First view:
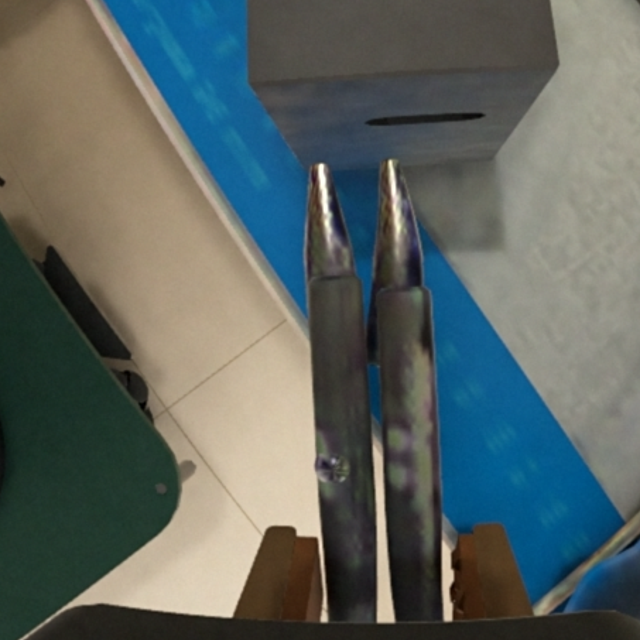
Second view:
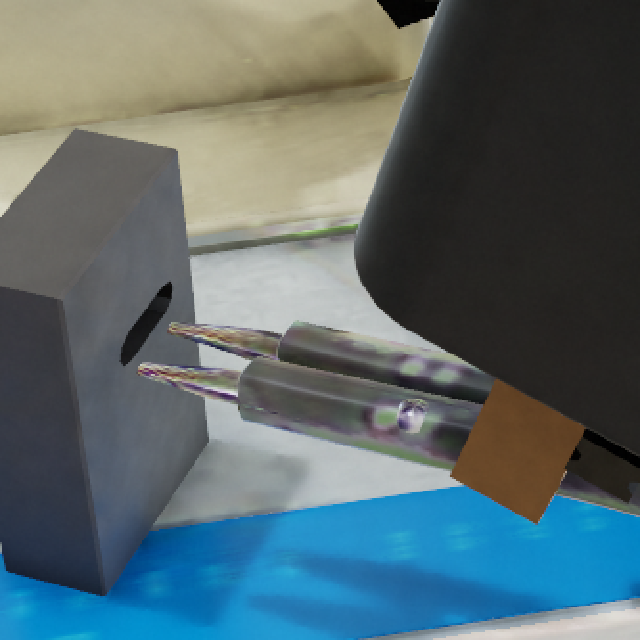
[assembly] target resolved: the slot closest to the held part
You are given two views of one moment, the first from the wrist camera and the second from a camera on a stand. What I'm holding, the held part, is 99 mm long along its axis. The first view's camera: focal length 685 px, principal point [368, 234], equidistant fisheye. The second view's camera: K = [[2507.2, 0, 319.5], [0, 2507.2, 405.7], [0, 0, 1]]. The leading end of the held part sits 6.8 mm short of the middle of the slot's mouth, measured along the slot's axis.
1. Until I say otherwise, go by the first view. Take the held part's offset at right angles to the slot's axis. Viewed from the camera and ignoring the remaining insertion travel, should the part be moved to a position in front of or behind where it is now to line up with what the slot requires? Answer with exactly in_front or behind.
behind
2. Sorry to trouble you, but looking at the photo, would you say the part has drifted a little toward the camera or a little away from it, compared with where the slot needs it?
toward
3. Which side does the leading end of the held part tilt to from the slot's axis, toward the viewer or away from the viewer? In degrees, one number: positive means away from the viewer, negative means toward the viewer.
0
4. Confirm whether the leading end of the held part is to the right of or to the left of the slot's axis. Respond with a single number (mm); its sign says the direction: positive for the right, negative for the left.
-10.6
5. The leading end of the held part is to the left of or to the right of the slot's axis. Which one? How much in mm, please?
10.6 mm left
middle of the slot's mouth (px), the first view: [425, 119]
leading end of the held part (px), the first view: [354, 160]
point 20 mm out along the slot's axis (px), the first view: [435, 252]
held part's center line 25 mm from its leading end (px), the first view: [364, 340]
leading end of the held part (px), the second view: [154, 347]
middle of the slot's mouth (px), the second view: [146, 323]
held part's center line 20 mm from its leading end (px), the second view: [282, 376]
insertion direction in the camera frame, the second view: [-0.92, -0.21, 0.32]
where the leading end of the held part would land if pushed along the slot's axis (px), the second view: [111, 337]
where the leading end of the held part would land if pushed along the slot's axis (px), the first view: [352, 114]
